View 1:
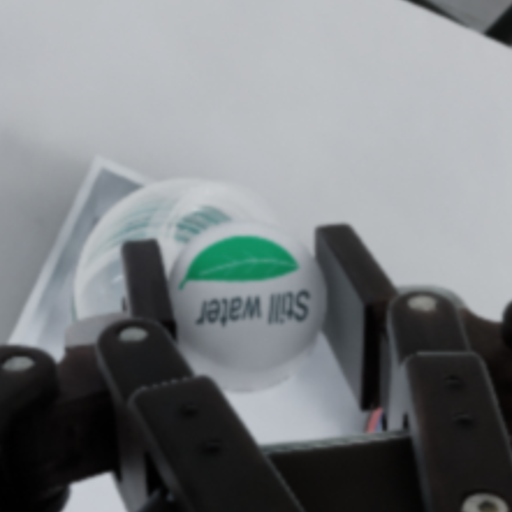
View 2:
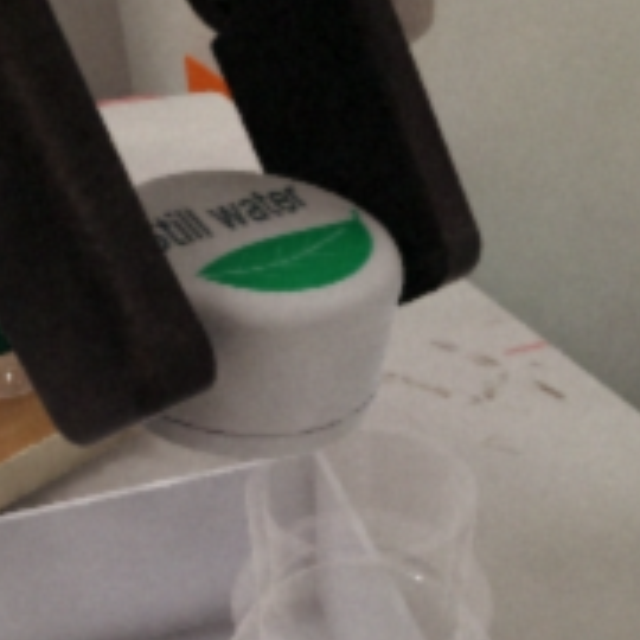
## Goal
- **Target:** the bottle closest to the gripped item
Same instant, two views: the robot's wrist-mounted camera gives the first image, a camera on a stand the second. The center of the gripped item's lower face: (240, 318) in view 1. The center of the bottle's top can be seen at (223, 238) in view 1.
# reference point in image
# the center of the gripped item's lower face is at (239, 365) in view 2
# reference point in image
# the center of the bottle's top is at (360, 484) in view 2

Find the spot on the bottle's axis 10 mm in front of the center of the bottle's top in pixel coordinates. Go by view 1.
(231, 228)

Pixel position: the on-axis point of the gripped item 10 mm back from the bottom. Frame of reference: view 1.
(245, 301)

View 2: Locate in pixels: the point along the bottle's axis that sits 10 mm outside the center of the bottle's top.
(360, 406)

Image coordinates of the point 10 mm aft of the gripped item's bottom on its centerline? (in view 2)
(248, 287)

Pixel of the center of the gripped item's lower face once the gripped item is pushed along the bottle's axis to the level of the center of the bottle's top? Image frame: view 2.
(246, 425)

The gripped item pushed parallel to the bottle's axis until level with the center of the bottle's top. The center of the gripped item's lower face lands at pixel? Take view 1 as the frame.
(233, 322)

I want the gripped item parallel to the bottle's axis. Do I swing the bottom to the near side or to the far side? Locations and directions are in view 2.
Near side

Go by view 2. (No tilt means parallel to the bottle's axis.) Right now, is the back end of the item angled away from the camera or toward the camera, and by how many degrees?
Toward the camera, 6.6 degrees

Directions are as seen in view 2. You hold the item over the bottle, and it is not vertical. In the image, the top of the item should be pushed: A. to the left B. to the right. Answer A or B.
A

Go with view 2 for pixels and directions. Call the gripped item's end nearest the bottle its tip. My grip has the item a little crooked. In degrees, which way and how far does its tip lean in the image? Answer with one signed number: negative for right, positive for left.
11.2°

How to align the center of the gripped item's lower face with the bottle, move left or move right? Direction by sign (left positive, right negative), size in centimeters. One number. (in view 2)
-1.28

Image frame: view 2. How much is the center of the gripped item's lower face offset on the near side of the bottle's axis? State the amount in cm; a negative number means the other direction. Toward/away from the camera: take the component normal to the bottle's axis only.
-1.34
